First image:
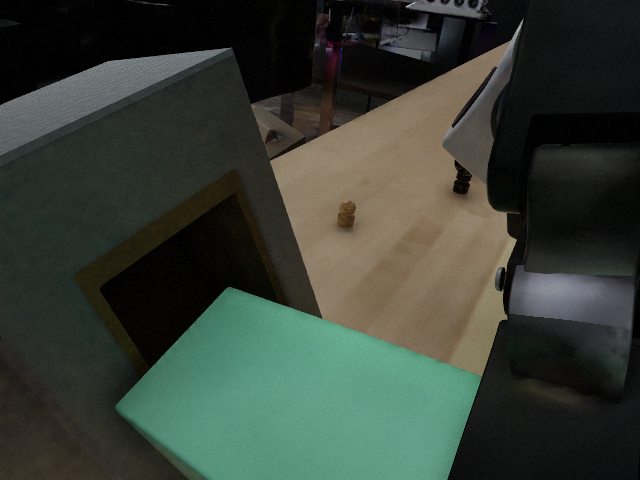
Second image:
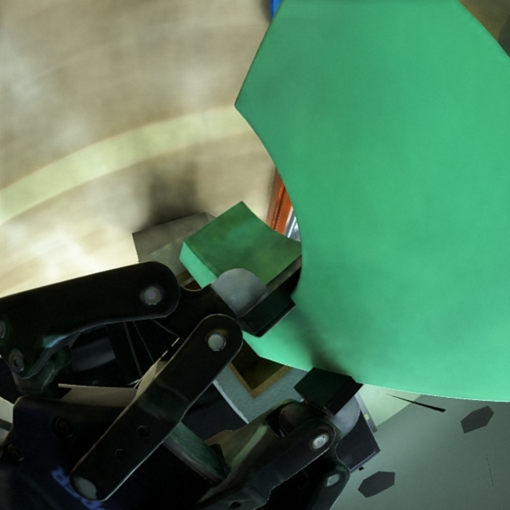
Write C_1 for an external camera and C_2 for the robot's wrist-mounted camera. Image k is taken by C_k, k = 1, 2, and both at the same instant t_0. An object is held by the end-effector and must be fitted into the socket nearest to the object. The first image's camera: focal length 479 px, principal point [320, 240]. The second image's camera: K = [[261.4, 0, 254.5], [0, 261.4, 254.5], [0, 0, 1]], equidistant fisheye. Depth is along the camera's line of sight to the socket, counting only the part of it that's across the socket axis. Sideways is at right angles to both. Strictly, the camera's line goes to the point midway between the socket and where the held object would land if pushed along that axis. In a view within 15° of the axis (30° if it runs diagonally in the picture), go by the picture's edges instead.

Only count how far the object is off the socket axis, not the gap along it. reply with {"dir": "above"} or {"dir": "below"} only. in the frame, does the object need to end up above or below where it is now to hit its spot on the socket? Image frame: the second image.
{"dir": "below"}

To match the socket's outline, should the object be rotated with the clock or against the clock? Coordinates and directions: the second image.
with

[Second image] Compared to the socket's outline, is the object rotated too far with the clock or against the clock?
against

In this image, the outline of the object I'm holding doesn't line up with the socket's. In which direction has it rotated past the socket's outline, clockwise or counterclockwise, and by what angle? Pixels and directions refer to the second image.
Counterclockwise, 6°.
